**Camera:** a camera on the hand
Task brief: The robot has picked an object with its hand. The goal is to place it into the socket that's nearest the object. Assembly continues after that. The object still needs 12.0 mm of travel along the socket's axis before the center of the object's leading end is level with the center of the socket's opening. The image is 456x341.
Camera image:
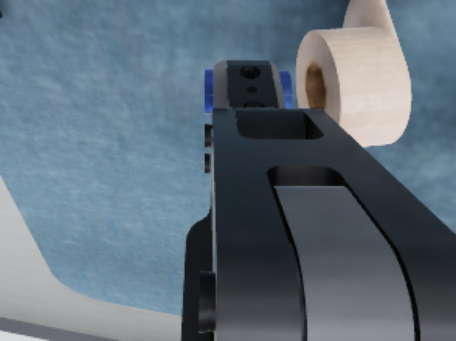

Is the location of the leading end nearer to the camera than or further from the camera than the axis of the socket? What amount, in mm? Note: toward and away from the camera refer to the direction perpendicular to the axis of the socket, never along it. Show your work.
Leading end at (288, 91), socket at (315, 89)
Gap along the axis ≈ 12.0 mm
Pushed straight in, it lands at (318, 89)
Its miss has a component of 3.7 px nearer to the camera
Scale that way ≈ 0.97 px/mm
Offset = 3.7 / 0.97 = 3.8 mm
=> 3.8 mm nearer

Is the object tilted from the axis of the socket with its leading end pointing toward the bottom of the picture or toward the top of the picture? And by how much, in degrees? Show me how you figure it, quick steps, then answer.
Leading end at (288, 91)
30 mm back along its center line: (207, 91)
If it were straight, that would be at (207, 97)
The difference has a component of 6.1 px toward the top of the picture
At about 2.76 px/mm, that's 6.1 / 2.76 = 2.2 mm
Its rear end leans asin(2.2 / 30) = 4° that way, so its leading end points toward the bottom of the picture
=> 4 degrees down

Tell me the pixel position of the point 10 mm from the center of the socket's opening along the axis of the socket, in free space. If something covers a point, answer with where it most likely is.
(290, 91)

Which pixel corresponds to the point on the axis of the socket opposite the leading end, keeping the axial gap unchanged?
(285, 91)
